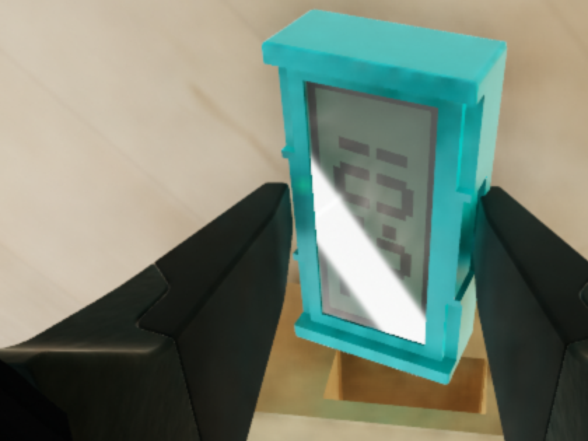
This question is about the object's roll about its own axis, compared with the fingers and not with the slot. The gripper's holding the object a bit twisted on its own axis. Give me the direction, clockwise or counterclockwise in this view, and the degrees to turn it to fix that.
Counterclockwise, 22°
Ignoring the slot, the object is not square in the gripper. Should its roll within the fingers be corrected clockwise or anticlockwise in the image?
Anticlockwise
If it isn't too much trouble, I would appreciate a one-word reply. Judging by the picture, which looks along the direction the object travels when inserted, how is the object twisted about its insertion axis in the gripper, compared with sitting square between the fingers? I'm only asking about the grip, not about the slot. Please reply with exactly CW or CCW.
CW
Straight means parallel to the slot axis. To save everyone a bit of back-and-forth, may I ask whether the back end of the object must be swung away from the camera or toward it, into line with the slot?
Away
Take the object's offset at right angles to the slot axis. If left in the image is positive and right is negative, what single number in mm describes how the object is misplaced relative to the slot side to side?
+5.0 mm
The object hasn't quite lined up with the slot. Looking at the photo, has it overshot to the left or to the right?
It has overshot to the left.
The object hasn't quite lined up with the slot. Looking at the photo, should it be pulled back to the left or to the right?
It should be pulled back to the right.
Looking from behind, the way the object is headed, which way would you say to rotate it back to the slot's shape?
Counterclockwise.
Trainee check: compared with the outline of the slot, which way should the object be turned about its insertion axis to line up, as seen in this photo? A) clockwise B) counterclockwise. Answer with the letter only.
B
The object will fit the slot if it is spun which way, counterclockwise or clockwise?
counterclockwise
